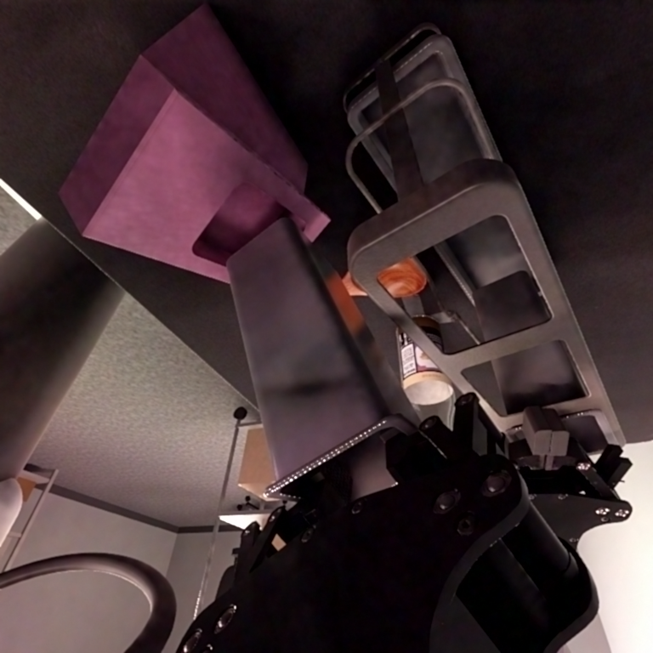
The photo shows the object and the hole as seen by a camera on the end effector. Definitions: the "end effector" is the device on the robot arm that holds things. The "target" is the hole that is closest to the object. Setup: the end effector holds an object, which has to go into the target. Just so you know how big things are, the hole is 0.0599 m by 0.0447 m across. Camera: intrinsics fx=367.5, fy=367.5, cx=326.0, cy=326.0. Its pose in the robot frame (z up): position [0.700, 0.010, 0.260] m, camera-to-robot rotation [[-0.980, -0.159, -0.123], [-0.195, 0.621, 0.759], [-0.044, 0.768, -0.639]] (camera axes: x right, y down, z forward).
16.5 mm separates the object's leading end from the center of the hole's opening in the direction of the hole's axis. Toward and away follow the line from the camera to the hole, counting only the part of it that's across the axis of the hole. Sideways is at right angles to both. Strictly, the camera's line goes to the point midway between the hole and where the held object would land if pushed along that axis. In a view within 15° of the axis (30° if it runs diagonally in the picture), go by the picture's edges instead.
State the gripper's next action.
Tilt the object's rear end 13° right and 17° away from the camera, pivoting on its leading end. Roll it 9° counterclockwise, as seen from its rear end. Move the object 0.8 mm left and 18.5 mm towards the camera. Then push it straight in.
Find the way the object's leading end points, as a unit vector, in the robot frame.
[0.35, 0.10, -0.93]
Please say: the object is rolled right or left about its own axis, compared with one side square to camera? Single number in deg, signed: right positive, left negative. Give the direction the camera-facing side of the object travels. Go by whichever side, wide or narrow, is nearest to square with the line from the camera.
-19
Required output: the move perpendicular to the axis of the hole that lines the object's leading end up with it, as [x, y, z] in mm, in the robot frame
[8.6, -14.7, 7.3]
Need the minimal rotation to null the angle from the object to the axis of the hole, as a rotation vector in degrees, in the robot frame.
[-5, -20, -4]
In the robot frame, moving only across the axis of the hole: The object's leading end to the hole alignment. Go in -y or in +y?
-y
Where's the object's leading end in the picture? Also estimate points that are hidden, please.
(286, 270)
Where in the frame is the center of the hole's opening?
(254, 237)
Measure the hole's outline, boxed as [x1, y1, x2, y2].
[186, 176, 309, 281]
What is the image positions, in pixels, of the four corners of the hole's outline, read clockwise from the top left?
(242, 176), (309, 224), (263, 281), (186, 252)
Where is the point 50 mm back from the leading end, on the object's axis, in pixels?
(312, 334)
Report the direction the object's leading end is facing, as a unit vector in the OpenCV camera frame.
[-0.32, -0.71, 0.63]
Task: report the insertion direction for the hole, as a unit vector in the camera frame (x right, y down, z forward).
[-0.60, -0.69, 0.41]
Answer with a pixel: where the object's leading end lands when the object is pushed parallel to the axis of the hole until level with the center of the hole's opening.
(270, 252)
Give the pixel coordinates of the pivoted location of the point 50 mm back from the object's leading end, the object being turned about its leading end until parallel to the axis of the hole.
(340, 331)
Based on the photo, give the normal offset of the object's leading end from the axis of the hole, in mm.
18.5 mm
